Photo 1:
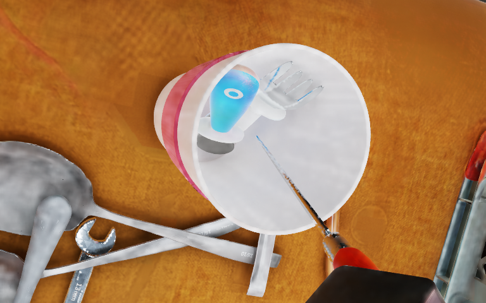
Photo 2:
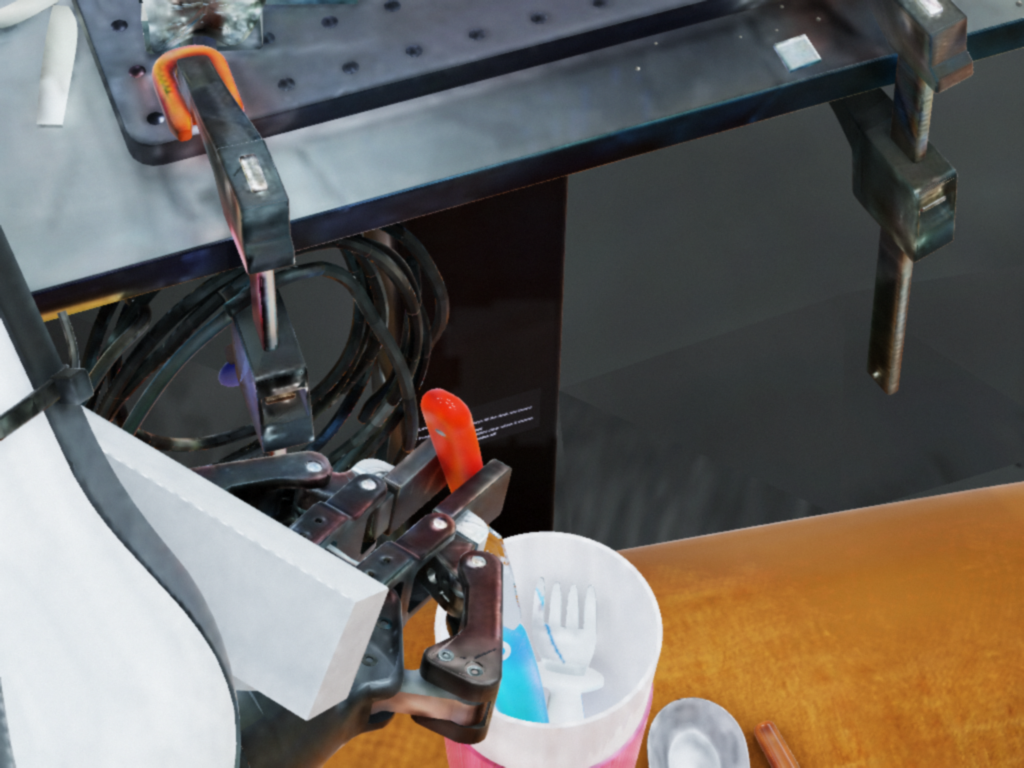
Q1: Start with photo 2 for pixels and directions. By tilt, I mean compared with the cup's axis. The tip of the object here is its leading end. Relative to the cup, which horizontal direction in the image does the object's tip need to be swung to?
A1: Left
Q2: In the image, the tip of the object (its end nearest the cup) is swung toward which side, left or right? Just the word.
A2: right
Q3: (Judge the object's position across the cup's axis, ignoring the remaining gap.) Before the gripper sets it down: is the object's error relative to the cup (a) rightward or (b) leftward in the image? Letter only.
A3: b
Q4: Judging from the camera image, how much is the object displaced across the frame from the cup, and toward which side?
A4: 15.6 mm toward the left
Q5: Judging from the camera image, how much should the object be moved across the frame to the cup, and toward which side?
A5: 15.6 mm toward the right
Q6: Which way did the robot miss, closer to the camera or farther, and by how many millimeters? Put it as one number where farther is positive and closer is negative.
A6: -5.1 mm
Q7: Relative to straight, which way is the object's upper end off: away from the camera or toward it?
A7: Its upper end is off toward the camera.
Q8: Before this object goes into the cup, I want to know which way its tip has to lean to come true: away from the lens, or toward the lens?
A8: Toward the lens
